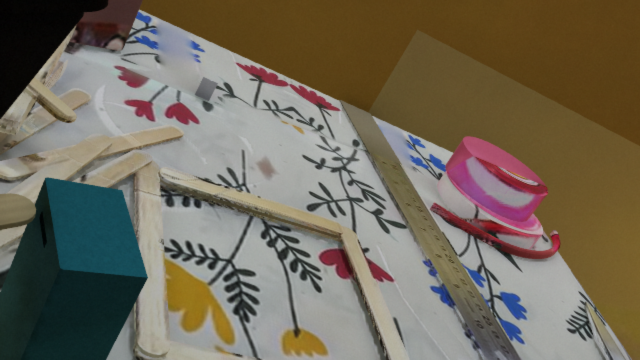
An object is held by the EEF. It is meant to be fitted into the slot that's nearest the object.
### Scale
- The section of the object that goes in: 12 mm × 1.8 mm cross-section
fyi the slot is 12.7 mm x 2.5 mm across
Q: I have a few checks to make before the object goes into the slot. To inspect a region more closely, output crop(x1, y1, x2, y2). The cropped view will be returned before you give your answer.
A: crop(0, 130, 150, 280)
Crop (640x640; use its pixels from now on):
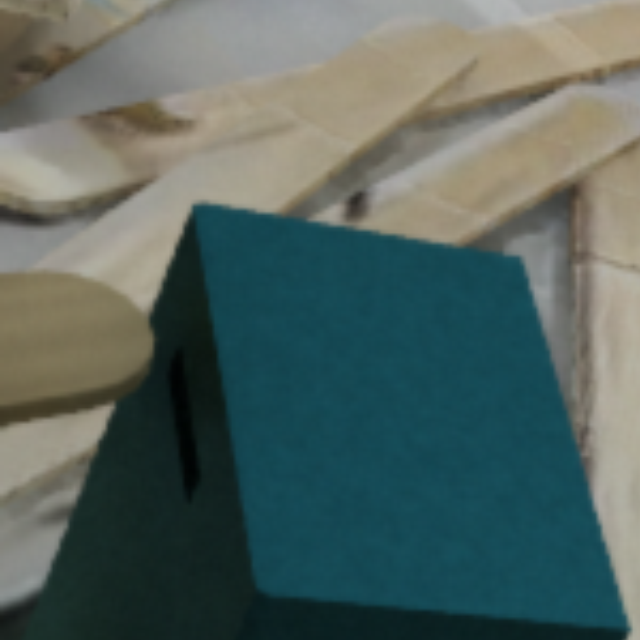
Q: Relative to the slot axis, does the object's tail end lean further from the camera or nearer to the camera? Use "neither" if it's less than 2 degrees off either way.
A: nearer
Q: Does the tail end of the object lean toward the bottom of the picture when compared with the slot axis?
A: yes
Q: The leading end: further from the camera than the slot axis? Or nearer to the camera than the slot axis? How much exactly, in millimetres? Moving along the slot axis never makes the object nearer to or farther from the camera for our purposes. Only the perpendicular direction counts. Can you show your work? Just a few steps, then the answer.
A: Leading end at (144, 324), slot at (183, 422)
Gap along the axis ≈ 2.0 mm
Pushed straight in, it lands at (176, 329)
Its miss has a component of 23.6 px further from the camera
Scale that way ≈ 4.27 px/mm
Offset = 23.6 / 4.27 = 5.5 mm
So: further, 5.5 mm
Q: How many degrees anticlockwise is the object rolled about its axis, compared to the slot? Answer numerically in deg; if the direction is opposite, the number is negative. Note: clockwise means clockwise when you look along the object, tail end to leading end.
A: 1
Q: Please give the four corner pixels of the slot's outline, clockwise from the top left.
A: (179, 341), (200, 476), (187, 507), (167, 372)
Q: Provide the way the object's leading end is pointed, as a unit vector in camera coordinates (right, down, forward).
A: [0.70, -0.14, 0.70]
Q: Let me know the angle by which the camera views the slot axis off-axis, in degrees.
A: 76 degrees
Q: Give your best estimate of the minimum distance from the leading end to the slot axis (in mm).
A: 7.9 mm
